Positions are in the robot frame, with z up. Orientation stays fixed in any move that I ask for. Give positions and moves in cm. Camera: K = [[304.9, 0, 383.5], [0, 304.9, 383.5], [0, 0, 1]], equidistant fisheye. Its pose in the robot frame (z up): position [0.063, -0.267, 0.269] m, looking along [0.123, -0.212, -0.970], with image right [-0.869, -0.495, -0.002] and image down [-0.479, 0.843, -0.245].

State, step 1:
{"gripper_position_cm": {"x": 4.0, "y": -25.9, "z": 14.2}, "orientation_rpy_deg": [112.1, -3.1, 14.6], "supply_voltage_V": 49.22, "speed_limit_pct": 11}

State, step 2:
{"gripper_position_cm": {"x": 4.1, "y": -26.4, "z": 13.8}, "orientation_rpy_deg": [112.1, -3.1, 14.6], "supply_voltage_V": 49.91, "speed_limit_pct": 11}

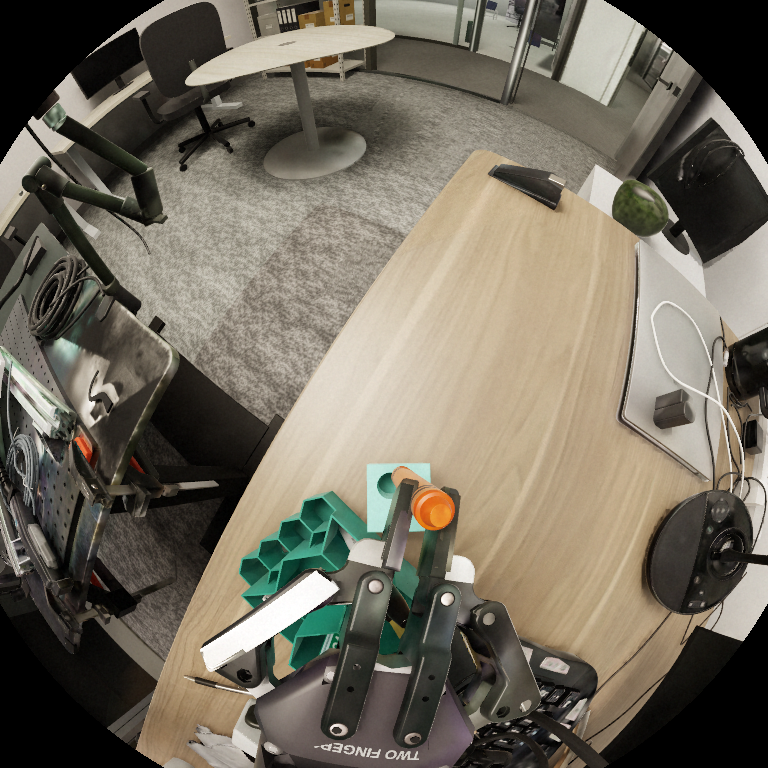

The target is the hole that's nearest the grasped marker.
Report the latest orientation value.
[112.1, -3.1, 14.6]

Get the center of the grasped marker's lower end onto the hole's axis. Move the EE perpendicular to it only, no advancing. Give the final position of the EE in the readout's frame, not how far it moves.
{"x": 4.4, "y": -25.4, "z": 13.8}

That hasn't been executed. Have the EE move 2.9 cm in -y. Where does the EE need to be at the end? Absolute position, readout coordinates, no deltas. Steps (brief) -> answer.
Now at {"x": 4.1, "y": -26.4, "z": 13.8}
Move by {"x": 0.0, "y": -2.9, "z": 0.0}
x: 4.1 + 0.0 = 4.1
y: -26.4 - 2.9 = -29.3
z: 13.8 + 0.0 = 13.8
So: {"x": 4.1, "y": -29.3, "z": 13.8}
